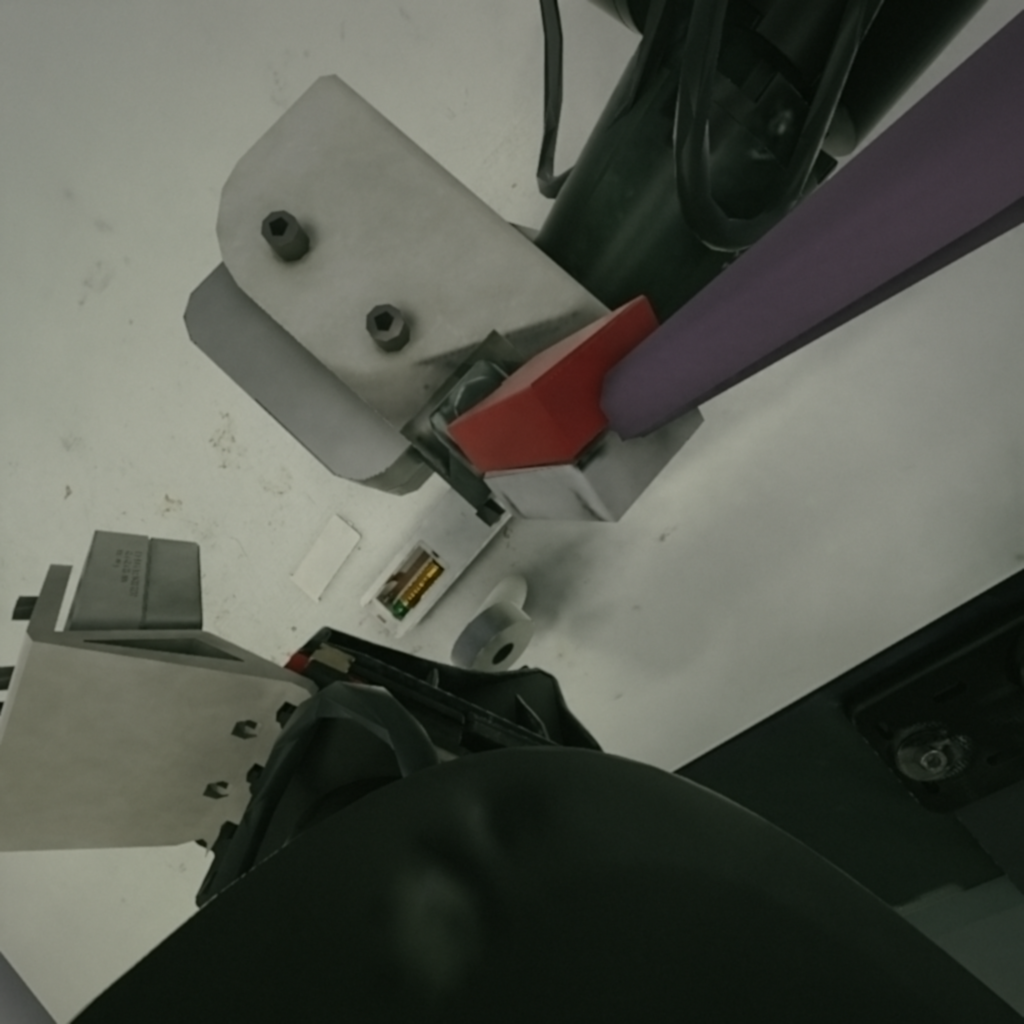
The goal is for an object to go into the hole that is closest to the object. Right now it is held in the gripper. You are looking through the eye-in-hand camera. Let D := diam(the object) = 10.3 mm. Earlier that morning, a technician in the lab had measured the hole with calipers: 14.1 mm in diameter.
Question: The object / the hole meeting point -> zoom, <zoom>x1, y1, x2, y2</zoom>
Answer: <zoom>460, 610, 560, 710</zoom>
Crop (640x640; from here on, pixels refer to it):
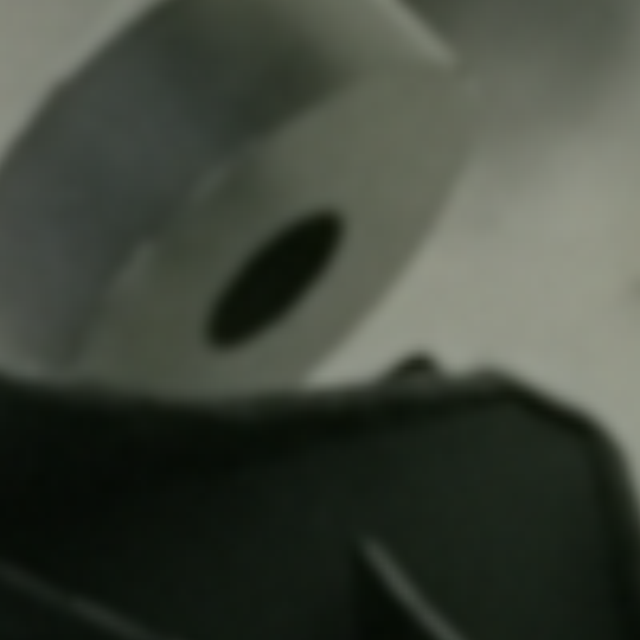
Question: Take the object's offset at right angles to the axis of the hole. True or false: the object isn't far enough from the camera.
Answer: False
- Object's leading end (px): (374, 384)
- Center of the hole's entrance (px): (275, 280)
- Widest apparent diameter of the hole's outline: 183 px
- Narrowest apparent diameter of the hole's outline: 67 px
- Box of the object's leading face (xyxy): [328, 336, 418, 432]
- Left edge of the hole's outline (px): (209, 346)
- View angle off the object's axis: 72°
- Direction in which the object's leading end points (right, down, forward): [-0.66, -0.52, 0.54]
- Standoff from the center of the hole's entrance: 8.4 mm
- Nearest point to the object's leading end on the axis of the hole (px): (345, 358)
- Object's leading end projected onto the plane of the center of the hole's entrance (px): (306, 308)
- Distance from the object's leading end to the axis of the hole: 9.0 mm
